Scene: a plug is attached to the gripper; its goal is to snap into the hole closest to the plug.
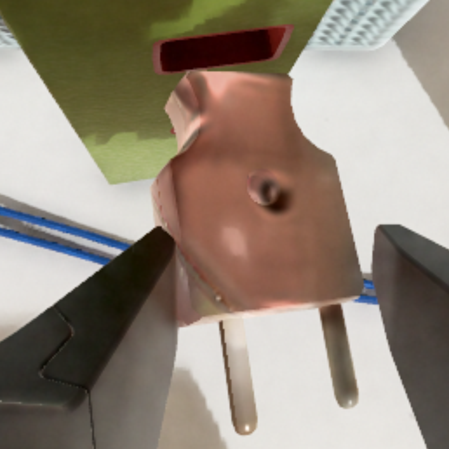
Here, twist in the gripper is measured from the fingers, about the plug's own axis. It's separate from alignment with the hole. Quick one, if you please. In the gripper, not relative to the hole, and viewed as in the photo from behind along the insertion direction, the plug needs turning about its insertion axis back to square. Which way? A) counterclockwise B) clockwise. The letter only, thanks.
A
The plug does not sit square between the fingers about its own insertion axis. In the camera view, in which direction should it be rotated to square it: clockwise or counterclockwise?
Counterclockwise
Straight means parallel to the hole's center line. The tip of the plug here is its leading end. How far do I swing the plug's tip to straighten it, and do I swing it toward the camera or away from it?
10°, toward the camera
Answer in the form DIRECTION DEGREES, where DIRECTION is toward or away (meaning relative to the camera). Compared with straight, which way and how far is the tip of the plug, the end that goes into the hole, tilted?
away 10
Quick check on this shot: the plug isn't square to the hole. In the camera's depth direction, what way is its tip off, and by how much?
Away from the camera, 10°
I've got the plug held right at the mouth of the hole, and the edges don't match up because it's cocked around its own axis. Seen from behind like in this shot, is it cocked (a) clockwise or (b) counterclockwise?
a
